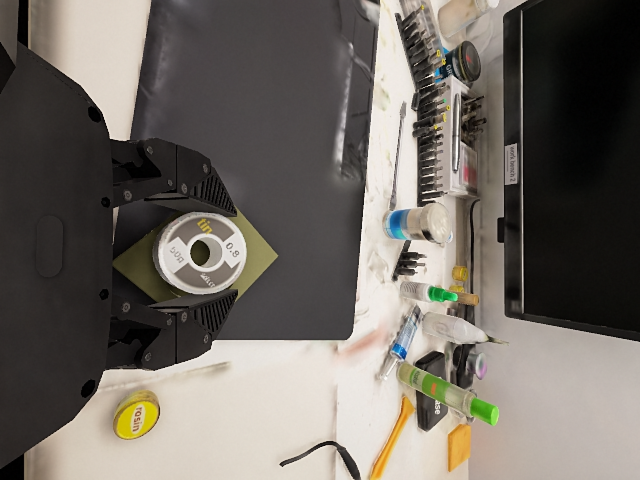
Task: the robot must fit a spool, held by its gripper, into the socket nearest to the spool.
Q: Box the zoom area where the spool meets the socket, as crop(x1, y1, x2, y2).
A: crop(140, 160, 310, 330)
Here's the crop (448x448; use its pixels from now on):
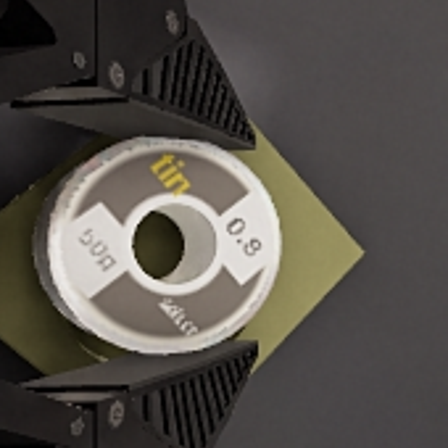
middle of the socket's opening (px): [165, 279]
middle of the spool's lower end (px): [147, 245]
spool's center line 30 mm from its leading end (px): [176, 246]
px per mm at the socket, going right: 3.5
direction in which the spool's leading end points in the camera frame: [-0.62, 0.03, 0.79]
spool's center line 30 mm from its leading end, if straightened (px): [171, 248]
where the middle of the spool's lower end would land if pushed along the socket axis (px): [144, 245]
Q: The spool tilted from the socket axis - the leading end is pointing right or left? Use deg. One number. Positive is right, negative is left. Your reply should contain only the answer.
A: -2
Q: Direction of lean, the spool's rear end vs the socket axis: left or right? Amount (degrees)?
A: right, 2°
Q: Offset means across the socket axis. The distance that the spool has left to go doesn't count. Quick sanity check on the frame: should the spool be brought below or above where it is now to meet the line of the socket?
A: Below
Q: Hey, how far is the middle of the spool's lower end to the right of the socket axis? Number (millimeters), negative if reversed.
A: -6
